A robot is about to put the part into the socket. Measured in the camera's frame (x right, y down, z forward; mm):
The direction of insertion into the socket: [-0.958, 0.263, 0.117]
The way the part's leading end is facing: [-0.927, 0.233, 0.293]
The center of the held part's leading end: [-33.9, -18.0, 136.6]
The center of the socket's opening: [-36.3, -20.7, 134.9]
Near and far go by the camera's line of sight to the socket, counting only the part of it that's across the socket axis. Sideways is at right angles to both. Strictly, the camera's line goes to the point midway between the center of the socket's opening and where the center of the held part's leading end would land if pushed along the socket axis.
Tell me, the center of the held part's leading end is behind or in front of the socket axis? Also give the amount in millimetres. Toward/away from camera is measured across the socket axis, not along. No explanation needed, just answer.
behind, 1.1 mm
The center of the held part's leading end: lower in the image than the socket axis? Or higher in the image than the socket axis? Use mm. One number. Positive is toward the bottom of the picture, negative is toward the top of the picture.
3.5
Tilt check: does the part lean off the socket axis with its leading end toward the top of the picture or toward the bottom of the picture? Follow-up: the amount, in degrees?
down, 1°
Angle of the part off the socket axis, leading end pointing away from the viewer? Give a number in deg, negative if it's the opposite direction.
10
